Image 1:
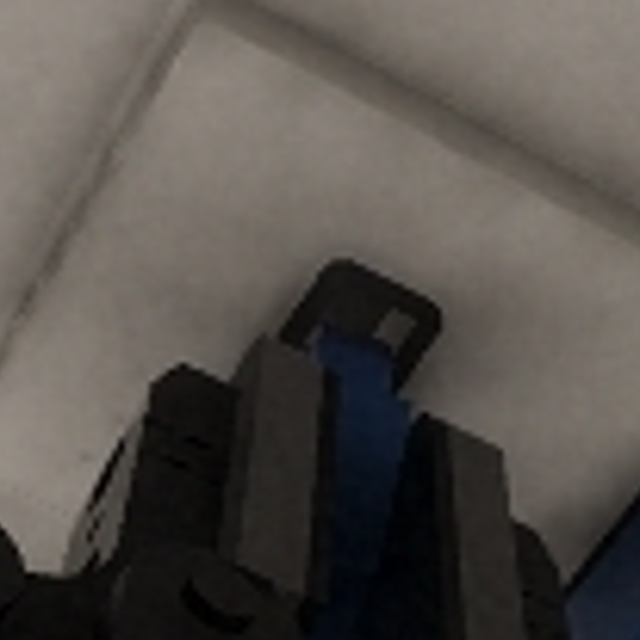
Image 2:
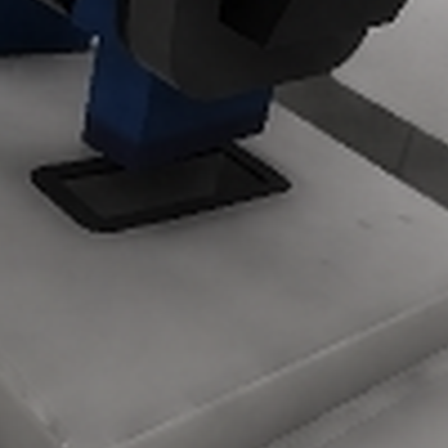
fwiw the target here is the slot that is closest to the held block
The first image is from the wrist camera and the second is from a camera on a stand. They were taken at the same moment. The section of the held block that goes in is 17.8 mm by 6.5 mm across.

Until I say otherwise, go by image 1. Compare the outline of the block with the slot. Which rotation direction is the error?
Counterclockwise

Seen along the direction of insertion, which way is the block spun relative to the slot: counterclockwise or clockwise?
It's spun counterclockwise.
